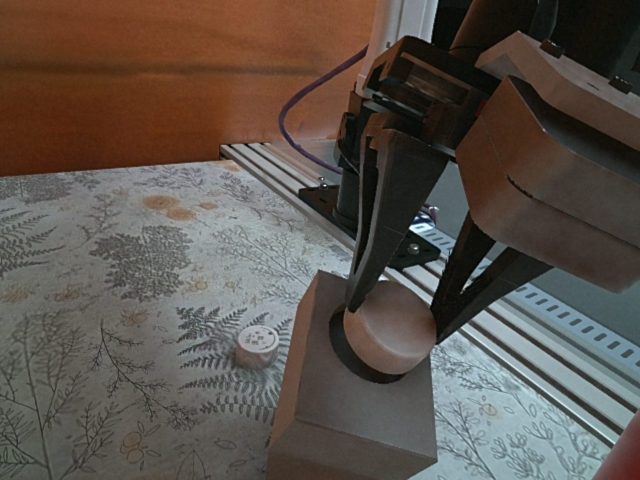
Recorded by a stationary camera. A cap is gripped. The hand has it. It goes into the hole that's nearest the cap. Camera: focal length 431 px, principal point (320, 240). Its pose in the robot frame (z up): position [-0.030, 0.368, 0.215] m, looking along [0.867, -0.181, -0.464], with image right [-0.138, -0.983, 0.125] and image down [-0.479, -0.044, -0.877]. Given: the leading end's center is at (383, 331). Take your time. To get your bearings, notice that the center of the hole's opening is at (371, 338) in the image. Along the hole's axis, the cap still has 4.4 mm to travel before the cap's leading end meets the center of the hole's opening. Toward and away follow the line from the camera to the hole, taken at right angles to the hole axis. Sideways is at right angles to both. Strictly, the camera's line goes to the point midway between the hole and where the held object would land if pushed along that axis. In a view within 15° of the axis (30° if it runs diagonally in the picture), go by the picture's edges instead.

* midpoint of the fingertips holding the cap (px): (389, 322)
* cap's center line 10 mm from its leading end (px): (394, 321)
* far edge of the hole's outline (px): (393, 314)
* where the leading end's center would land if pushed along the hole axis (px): (378, 336)
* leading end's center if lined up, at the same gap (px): (376, 333)
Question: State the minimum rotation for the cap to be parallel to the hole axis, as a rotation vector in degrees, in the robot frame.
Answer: [-1, 3, 0]
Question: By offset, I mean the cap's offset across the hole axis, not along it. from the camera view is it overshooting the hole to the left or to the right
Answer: to the right
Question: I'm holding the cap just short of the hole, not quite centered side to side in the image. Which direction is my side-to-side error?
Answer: Rightward.
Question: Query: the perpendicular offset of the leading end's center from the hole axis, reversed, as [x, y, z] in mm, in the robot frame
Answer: [-1.7, 3.8, 0.2]
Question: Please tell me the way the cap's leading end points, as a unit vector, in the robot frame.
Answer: [0.36, 0.22, -0.91]
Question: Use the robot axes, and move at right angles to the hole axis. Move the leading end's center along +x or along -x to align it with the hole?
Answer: -x
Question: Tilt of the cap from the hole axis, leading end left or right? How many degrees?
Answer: left, 3°
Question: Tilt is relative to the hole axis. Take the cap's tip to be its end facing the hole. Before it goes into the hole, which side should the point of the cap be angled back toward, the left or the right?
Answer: It should be angled back toward the right.
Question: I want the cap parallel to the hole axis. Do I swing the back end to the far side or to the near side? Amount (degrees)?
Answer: far side, 1°
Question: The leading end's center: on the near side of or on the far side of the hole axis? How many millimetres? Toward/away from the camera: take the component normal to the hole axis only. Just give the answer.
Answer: far side, 3.8 mm
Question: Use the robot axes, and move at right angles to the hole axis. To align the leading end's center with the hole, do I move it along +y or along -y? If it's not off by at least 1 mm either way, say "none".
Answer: +y
